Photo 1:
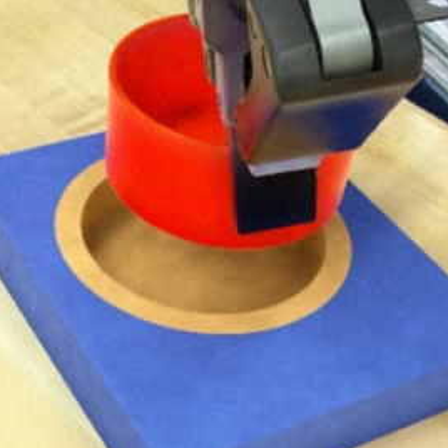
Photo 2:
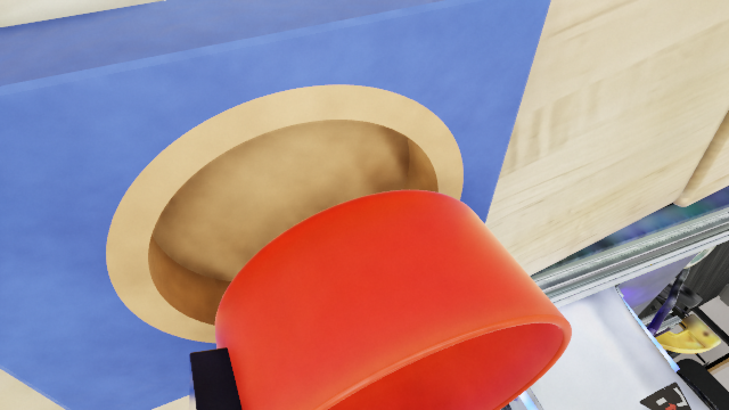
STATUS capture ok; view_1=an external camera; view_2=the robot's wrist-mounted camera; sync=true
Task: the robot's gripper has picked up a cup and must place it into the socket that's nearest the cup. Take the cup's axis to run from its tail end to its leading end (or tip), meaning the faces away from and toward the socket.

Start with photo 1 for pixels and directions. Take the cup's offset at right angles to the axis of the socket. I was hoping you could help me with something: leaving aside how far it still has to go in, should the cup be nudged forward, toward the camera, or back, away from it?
forward
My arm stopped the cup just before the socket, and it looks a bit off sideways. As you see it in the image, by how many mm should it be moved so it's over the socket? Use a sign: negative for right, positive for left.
+3 mm
